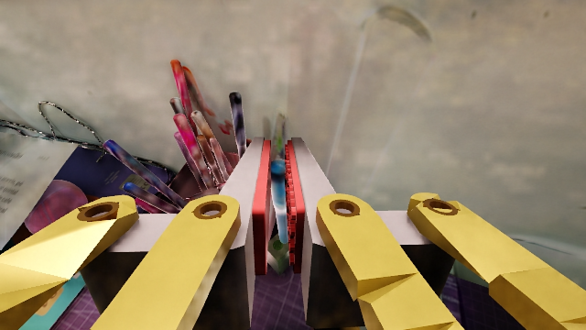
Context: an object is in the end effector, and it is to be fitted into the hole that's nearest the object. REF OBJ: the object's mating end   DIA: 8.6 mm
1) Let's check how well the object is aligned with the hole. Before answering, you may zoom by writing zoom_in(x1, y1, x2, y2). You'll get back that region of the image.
zoom_in(230, 200, 330, 300)
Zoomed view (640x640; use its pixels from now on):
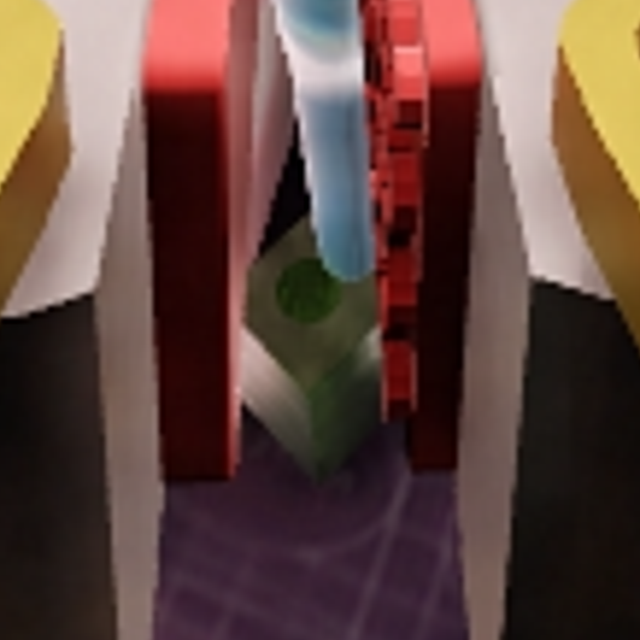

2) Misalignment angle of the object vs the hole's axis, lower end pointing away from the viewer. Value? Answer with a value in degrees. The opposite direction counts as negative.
4.9
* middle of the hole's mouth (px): (308, 290)
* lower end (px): (353, 276)
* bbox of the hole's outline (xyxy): [276, 258, 341, 323]
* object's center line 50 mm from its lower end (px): (343, 159)
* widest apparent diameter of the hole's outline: 67 px
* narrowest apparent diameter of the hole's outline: 64 px
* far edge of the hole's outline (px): (306, 258)
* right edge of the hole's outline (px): (341, 287)
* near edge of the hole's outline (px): (310, 324)
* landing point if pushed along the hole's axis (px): (353, 287)
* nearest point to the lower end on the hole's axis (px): (307, 279)
